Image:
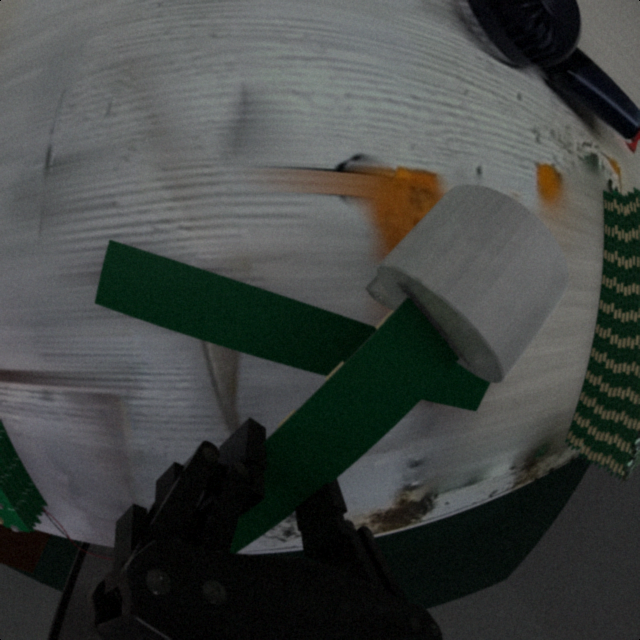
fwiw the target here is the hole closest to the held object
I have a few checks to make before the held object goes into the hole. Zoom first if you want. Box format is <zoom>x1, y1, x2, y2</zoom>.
<zoom>210, 240, 520, 550</zoom>
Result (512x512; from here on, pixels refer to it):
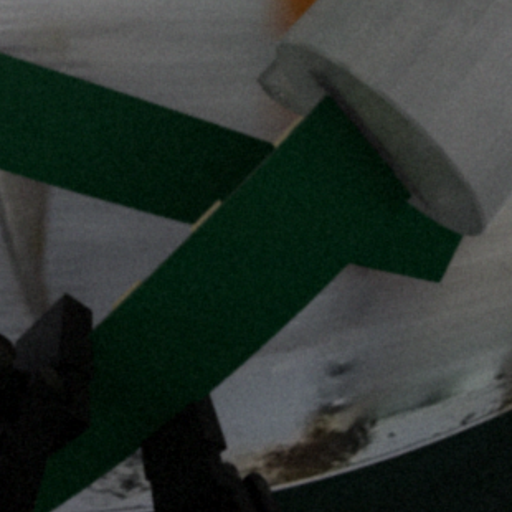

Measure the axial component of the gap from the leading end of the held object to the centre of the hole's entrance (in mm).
0.4 mm

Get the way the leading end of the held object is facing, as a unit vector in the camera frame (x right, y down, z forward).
[0.69, -0.72, -0.04]

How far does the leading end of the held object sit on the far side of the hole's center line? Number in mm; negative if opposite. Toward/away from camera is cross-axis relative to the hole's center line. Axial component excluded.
+2.3

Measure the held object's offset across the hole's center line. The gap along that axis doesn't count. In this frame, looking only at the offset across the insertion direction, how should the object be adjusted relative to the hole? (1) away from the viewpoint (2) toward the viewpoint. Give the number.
2

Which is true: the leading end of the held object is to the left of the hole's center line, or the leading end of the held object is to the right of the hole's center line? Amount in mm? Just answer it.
Left, 0.2 mm

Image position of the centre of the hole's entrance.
[375, 143]

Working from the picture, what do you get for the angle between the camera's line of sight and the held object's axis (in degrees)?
79°

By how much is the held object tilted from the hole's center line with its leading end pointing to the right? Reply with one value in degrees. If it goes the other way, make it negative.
+1

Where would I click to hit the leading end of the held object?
[371, 146]

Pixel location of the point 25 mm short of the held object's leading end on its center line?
[283, 239]
